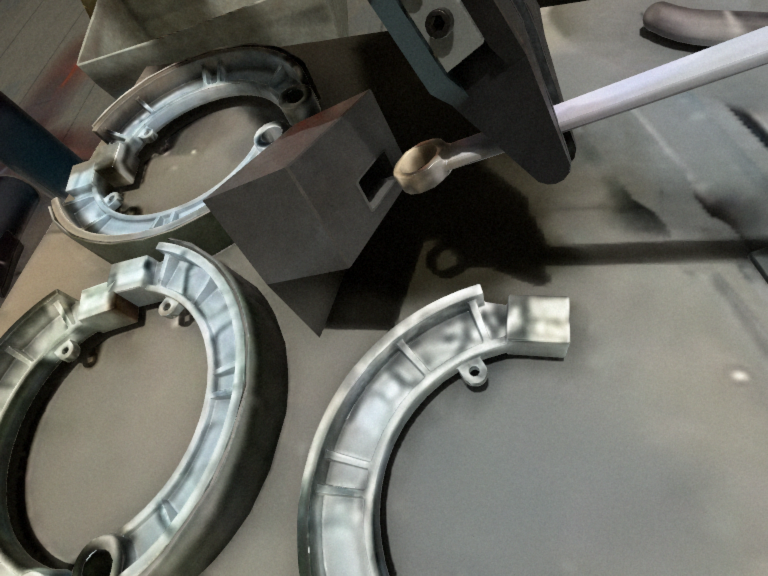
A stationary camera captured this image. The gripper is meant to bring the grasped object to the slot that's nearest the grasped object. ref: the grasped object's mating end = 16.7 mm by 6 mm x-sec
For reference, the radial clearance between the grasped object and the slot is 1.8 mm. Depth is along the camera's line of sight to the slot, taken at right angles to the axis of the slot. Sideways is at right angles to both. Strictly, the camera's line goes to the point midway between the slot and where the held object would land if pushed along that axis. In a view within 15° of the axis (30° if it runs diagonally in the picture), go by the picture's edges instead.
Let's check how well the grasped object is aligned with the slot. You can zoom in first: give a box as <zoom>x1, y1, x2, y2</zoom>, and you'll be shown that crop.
<zoom>290, 10, 670, 390</zoom>
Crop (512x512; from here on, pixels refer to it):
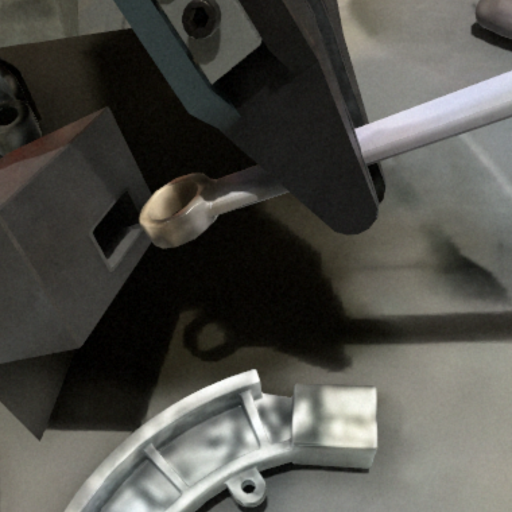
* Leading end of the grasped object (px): (147, 221)
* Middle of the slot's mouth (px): (119, 227)
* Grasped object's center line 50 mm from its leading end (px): (392, 134)
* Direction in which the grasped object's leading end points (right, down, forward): [-0.80, 0.14, 0.58]
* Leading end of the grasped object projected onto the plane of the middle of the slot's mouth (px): (114, 232)
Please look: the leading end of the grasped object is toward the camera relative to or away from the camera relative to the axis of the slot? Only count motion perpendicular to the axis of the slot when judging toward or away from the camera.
Toward
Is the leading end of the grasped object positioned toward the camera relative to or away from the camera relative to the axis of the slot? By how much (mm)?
Toward, 2.5 mm
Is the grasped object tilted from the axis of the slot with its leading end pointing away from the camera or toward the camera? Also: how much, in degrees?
Away, 1°
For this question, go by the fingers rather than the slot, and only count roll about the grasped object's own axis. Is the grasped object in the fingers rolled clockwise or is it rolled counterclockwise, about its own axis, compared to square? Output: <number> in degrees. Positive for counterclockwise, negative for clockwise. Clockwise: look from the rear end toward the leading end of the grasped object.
17
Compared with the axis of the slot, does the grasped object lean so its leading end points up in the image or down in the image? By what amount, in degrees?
Down, 1°
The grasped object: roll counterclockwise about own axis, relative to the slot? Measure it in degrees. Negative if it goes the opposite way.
11
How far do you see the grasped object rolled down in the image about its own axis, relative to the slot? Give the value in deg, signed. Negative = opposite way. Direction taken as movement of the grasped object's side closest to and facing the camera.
11
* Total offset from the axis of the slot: 2.5 mm
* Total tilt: 2°
